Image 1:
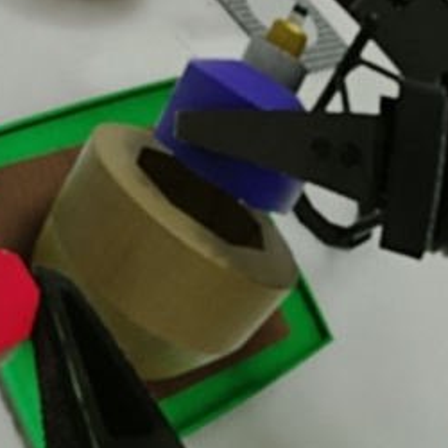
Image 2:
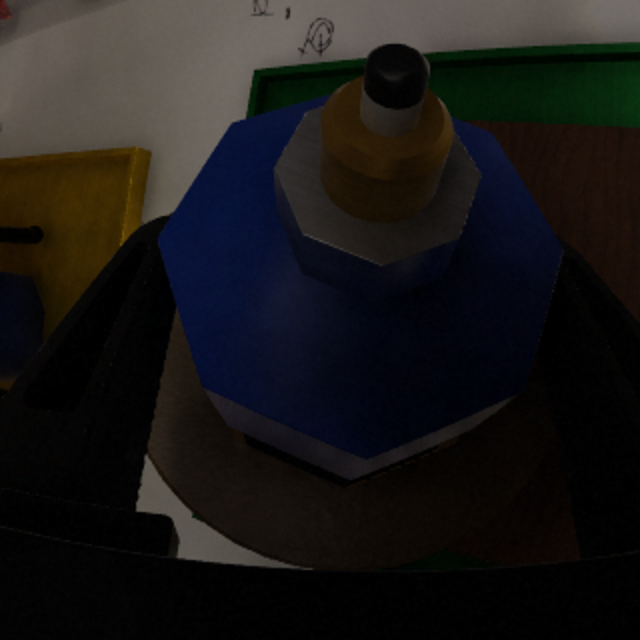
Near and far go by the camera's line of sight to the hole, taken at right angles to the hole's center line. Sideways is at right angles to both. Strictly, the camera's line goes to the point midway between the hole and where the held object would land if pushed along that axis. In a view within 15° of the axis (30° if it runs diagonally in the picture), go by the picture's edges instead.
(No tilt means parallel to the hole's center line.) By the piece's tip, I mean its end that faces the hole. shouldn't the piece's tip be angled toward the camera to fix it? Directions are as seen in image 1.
no
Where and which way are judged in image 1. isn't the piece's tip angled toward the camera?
yes
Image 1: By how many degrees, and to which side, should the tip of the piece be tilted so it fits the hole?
4° to the left
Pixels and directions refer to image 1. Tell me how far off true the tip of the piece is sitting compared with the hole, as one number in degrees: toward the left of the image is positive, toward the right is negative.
-4°
